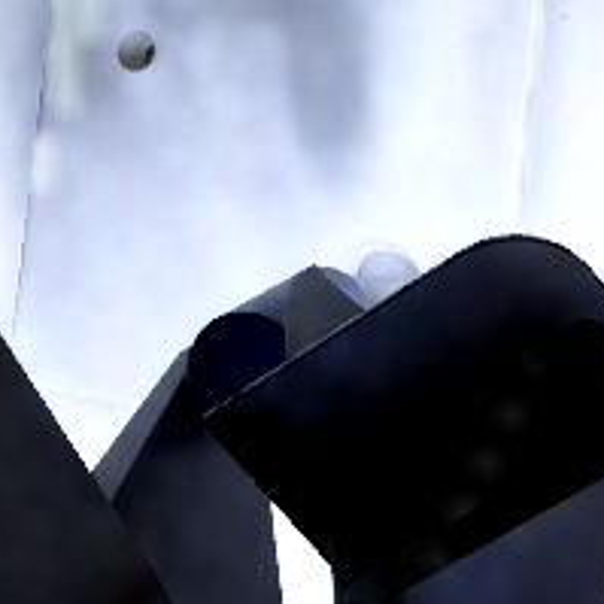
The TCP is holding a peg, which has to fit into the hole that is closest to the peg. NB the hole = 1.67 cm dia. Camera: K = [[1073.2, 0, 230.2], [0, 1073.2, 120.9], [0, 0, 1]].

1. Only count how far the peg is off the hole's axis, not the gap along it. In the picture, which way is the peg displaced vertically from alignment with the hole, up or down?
Down
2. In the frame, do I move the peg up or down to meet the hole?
up
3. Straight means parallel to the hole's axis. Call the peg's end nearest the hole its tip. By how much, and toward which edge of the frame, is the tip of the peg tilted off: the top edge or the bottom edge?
4° toward the top edge
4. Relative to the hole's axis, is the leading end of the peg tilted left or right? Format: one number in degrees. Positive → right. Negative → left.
-4
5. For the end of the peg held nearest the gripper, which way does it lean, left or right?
right
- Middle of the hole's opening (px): [380, 288]
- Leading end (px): [323, 312]
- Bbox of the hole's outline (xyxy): [338, 246, 422, 332]
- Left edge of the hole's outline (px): [338, 287]
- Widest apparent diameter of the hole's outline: 87 px
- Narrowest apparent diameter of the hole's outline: 83 px
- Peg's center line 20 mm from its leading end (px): [296, 333]
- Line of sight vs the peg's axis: 15°
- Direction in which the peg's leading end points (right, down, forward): [0.29, 0.01, 0.96]
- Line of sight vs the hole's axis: 13°
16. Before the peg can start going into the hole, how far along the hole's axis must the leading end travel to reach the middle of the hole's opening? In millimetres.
Hard to tell from nearly end-on: about 16 to 39 mm. A side view would help.
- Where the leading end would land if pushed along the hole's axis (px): [365, 299]
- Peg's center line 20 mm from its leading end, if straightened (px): [288, 323]
